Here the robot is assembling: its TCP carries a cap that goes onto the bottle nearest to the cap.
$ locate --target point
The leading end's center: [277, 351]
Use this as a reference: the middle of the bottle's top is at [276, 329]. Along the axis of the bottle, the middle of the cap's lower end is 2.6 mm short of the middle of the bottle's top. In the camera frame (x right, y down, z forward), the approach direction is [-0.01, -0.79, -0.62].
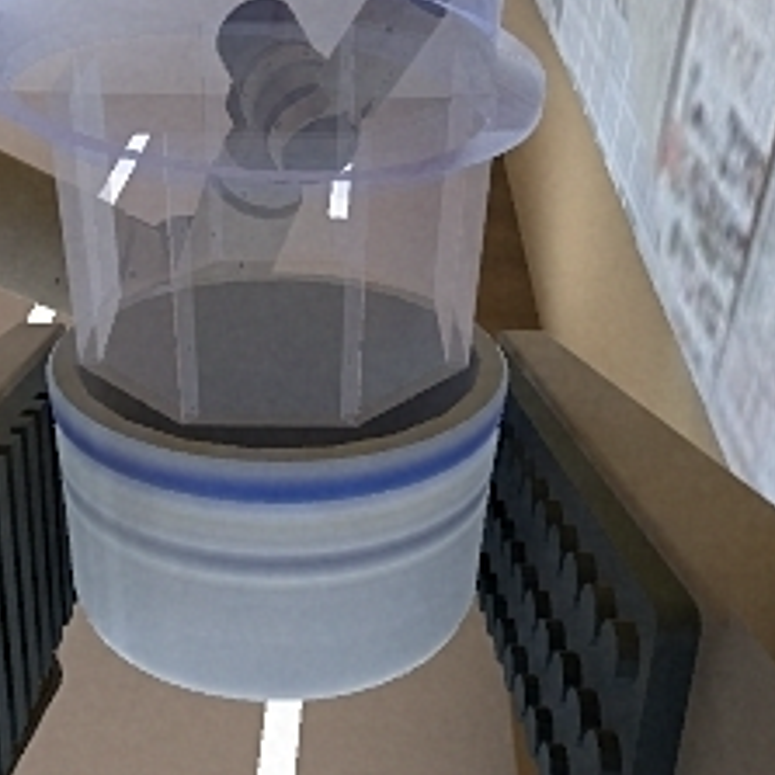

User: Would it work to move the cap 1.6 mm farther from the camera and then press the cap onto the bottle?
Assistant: Not yet. That move goes the wrong way. Tilt the cap's tail end 3.7° farther from the camera, pivoting on its leading end. Shift the cap 1.6 mm closer to the camera. Then guide it straight on.

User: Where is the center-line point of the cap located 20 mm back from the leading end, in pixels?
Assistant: [274, 572]

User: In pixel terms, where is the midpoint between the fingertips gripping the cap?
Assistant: [278, 442]

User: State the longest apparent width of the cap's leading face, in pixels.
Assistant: 462 px

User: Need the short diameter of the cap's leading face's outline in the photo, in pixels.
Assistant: 194 px

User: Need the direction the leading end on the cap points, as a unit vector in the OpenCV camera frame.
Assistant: [0.00, -0.83, -0.56]

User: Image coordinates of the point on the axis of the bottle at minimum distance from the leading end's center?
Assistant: [276, 362]

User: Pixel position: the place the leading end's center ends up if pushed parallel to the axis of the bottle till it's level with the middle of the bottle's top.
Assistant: [277, 318]

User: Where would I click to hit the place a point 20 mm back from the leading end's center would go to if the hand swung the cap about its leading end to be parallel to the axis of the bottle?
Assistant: [278, 562]
